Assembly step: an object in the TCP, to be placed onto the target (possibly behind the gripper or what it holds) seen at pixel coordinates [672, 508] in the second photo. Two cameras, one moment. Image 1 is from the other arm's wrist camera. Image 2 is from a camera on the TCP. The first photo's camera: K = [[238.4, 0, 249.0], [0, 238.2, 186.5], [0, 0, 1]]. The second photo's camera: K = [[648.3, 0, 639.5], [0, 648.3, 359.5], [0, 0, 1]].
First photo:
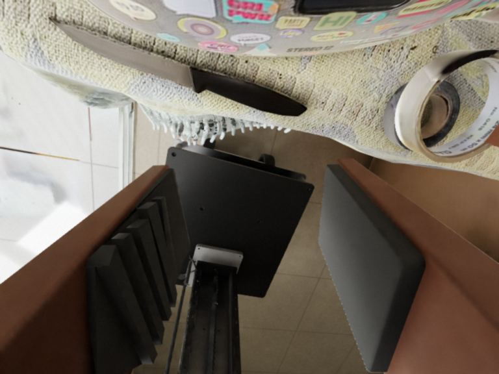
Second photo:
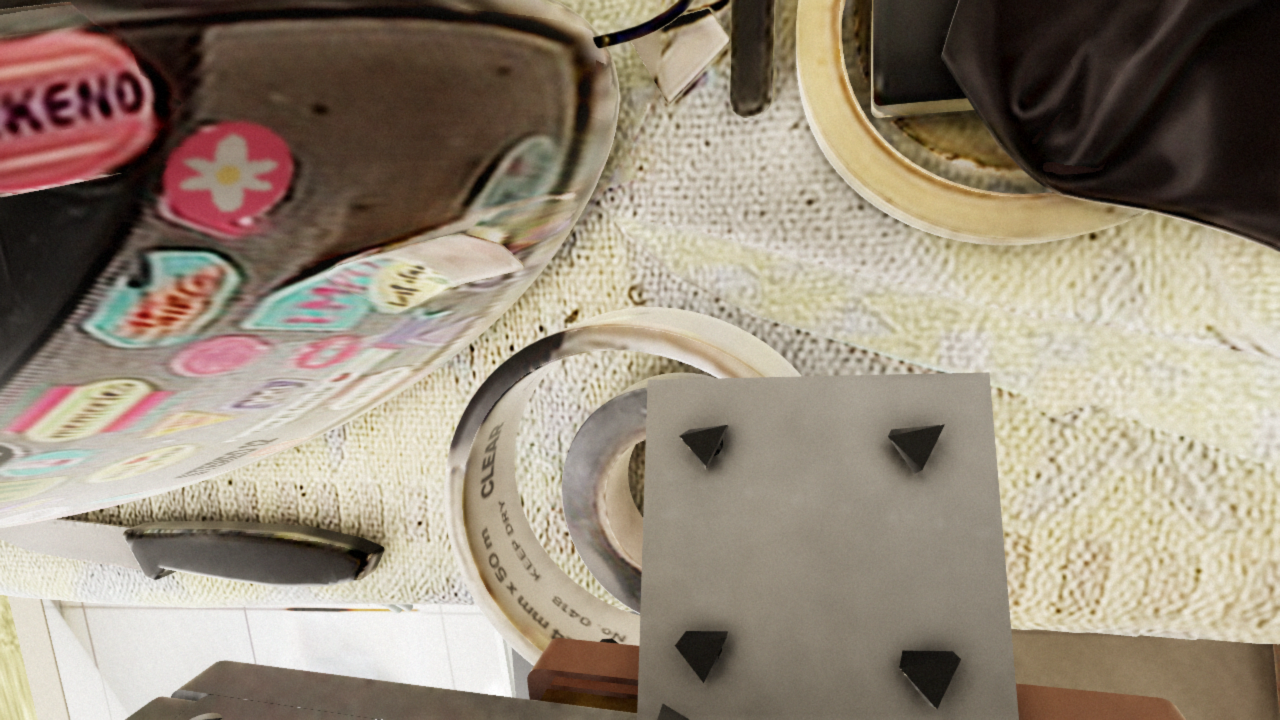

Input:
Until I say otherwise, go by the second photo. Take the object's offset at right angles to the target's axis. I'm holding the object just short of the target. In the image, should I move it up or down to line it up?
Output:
down
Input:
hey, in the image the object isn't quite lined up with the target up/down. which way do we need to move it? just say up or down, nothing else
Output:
down
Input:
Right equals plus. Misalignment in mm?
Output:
-1.4 mm
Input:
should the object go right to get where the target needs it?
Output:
yes
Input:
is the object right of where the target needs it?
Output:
no
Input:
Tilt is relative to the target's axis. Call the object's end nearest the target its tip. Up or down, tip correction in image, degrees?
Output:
Down 3°
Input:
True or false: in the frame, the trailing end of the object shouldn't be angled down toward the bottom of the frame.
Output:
True
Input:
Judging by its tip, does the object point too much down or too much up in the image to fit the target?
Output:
up
